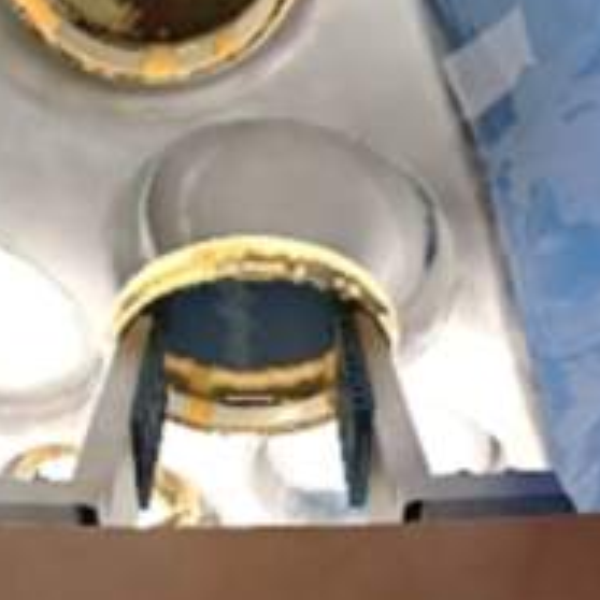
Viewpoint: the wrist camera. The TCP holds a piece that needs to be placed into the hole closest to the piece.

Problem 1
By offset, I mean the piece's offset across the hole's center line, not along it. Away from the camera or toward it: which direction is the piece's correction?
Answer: Toward the camera.
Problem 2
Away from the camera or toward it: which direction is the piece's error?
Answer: Away from the camera.
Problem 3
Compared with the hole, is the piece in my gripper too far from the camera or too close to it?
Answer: It's too far from the camera.
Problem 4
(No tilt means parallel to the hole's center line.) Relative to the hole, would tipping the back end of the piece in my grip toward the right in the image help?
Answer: No
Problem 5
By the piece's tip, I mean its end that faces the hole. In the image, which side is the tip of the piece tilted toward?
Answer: Left
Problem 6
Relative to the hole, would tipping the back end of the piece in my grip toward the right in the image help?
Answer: No
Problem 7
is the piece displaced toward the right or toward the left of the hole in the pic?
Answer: toward the left
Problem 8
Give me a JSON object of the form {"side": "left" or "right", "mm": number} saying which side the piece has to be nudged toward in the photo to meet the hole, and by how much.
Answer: {"side": "right", "mm": 4.5}
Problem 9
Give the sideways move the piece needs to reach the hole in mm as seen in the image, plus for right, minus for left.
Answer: +4.5 mm
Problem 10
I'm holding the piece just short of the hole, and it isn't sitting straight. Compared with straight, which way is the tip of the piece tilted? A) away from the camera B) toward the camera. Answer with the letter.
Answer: B
